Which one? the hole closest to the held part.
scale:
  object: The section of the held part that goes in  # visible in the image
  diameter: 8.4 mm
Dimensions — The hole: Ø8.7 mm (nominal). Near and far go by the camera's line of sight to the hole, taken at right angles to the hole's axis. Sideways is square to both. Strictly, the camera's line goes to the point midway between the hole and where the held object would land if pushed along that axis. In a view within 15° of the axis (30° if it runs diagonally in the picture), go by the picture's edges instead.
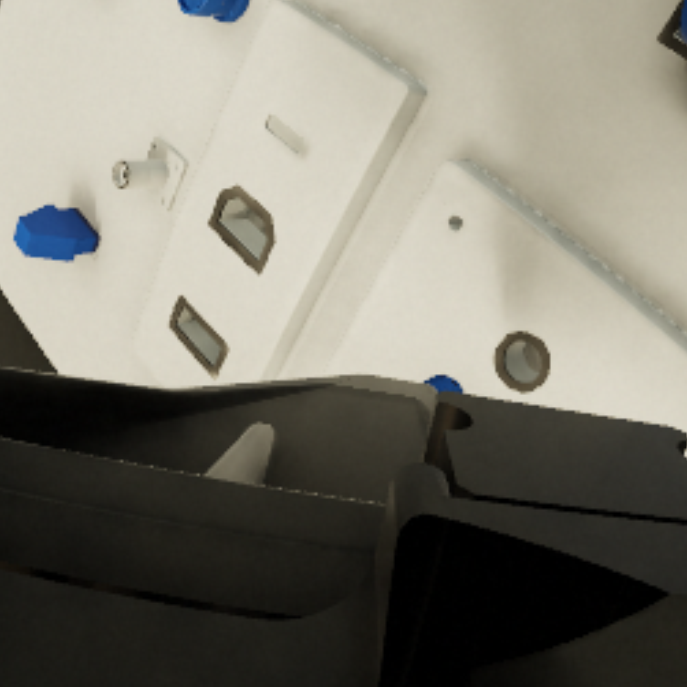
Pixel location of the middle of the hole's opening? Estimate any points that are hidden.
[521, 362]
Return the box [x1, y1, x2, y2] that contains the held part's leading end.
[422, 374, 465, 418]
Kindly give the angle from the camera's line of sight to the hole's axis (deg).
28
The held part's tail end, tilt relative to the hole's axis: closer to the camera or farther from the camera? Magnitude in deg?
Unclear from this view: probably between 18 degrees closer and 15 degrees farther. I'd look again from closer, or from another side.
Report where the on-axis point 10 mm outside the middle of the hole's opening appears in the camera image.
[499, 371]
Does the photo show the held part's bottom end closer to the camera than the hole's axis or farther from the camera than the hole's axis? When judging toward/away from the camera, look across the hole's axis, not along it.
farther
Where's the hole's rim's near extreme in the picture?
[539, 354]
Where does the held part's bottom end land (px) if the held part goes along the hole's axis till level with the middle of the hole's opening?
[510, 368]
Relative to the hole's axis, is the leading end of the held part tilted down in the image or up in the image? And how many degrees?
Hard to tell from this view: somewhere between 18 degrees up and 15 degrees down. A closer look or another angle would help.
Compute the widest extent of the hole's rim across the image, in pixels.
43
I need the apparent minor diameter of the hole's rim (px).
38
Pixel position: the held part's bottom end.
[443, 396]
